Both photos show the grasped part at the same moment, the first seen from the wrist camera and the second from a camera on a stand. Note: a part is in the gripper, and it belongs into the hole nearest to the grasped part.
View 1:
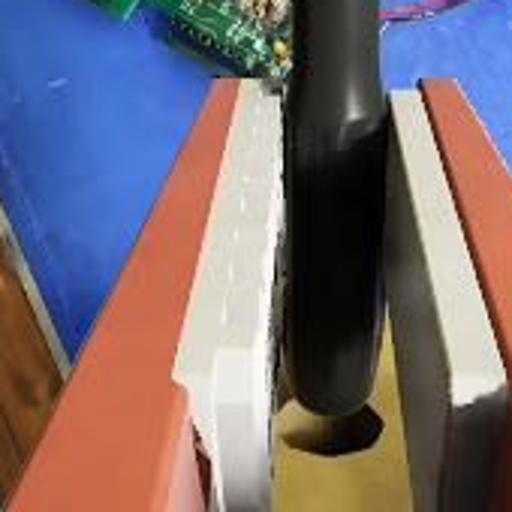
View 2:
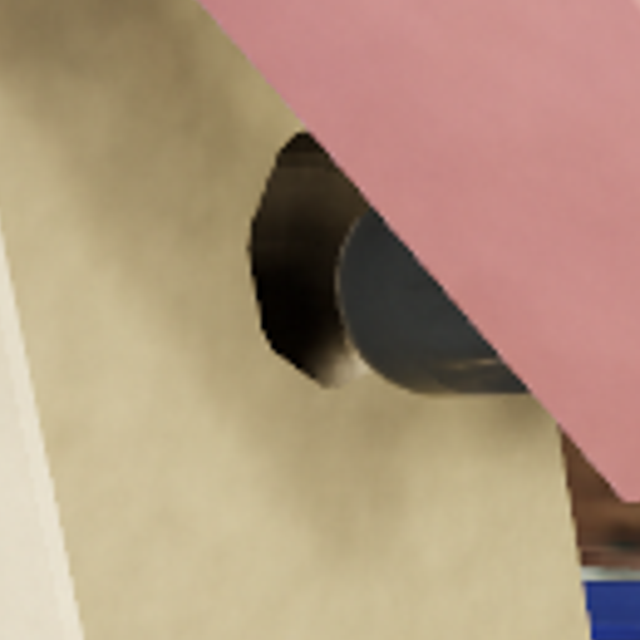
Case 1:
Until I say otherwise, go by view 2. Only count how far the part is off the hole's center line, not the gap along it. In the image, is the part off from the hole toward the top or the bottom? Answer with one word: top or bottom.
bottom
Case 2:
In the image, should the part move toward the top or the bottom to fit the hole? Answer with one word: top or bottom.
top
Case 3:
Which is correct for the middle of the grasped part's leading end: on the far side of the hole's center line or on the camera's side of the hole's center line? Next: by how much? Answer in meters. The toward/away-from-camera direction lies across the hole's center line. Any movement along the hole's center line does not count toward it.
far side, 0.0015 m
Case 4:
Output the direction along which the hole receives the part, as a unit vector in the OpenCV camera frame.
[-0.87, -0.02, 0.49]
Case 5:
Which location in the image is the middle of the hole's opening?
(342, 250)
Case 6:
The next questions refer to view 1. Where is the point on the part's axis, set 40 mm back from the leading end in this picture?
(335, 72)
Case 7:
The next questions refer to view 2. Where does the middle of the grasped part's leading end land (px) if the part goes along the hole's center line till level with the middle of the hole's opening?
(361, 296)
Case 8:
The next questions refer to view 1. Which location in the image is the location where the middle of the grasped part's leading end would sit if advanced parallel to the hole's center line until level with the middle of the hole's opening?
(330, 410)
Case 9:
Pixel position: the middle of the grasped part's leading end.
(330, 395)
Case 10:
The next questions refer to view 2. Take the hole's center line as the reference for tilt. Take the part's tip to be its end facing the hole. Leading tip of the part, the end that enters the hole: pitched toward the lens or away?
Away
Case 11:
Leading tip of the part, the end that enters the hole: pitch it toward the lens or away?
Toward the lens
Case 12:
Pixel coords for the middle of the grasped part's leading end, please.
(395, 298)
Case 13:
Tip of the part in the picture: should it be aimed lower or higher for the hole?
higher
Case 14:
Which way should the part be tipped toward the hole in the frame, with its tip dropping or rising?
rising
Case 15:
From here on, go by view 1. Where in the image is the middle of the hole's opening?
(328, 423)
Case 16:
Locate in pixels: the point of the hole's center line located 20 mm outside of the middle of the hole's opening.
(333, 260)
